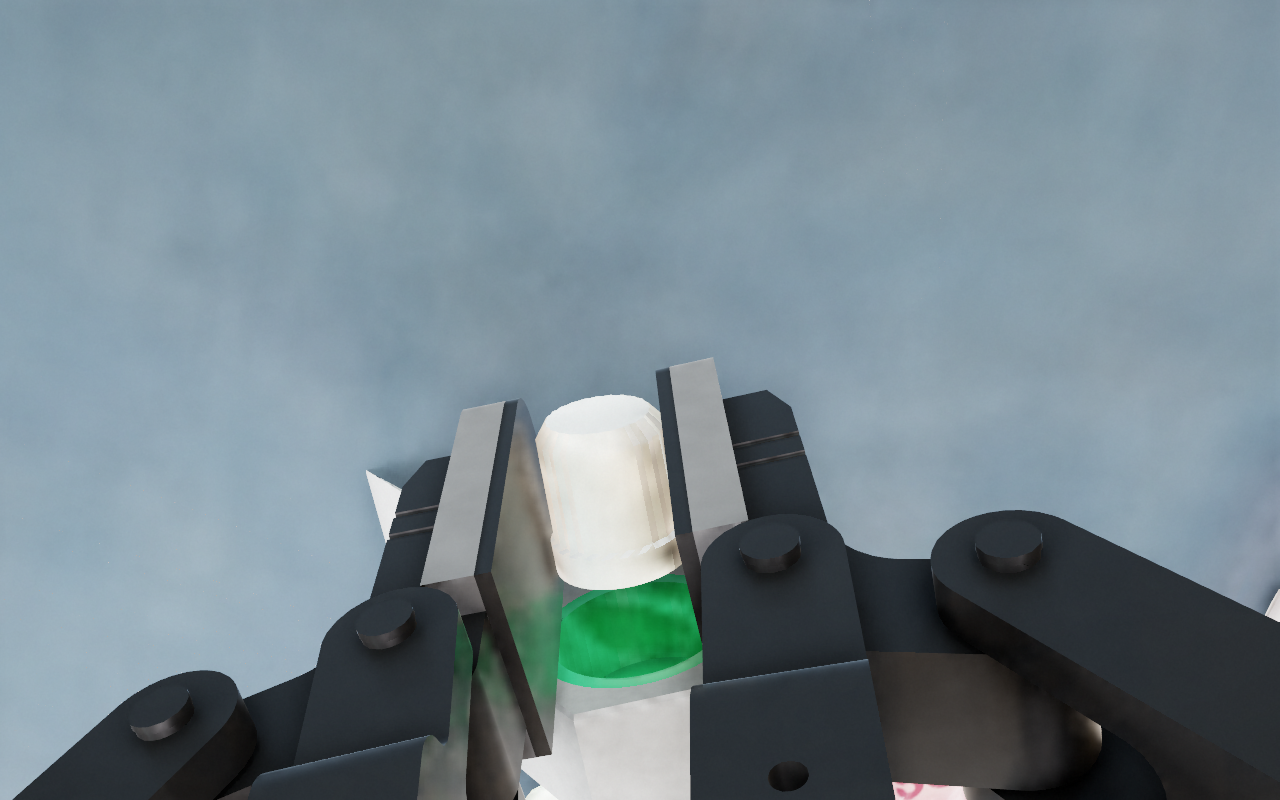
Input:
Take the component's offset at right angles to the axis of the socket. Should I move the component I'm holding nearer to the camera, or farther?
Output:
I should move it nearer.
